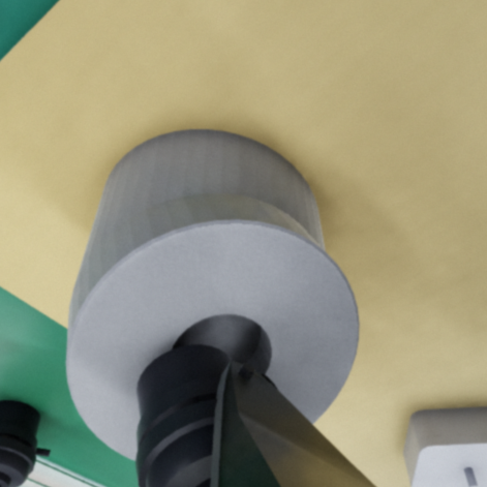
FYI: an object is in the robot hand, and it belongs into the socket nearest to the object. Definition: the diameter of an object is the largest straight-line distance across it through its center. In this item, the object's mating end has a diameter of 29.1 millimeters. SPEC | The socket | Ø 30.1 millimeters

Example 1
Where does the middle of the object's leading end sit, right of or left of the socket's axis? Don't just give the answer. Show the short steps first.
Leading end at (187, 384), socket at (220, 360)
Gap along the axis ≈ 3.5 mm
Pushed straight in, it lands at (185, 376)
Its miss has a component of 38.7 px left
Scale that way ≈ 3.53 px/mm
Offset = 38.7 / 3.53 = 11.0 mm
=> Left
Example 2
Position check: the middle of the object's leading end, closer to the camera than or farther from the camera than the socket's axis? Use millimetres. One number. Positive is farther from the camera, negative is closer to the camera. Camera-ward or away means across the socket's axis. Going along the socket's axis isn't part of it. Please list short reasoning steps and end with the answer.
Leading end at (187, 384), socket at (220, 360)
Gap along the axis ≈ 3.5 mm
Pushed straight in, it lands at (185, 376)
Its miss has a component of 4.5 px farther from the camera
Scale that way ≈ 2.82 px/mm
Offset = 4.5 / 2.82 = 1.6 mm
=> 1.6
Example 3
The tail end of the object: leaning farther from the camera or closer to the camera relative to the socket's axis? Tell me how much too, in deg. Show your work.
If it were straight, the object would be seen about 39° from end-on
It's seen about 46° from end-on
Its tail end leans 46 - 39 = 7° farther from the camera, so its leading end points closer to the camera
=> Farther, 7°
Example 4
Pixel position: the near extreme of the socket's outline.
(208, 317)
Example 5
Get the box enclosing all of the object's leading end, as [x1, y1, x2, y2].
[136, 344, 236, 420]
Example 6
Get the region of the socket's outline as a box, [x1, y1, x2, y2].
[168, 314, 271, 402]
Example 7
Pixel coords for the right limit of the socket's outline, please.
(270, 343)
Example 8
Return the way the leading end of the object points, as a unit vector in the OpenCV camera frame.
[-0.27, -0.52, 0.81]
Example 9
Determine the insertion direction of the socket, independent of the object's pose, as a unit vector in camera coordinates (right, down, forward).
[-0.22, -0.42, 0.88]
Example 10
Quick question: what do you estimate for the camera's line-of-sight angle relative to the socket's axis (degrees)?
37°
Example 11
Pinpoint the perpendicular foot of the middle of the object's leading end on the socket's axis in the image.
(223, 367)
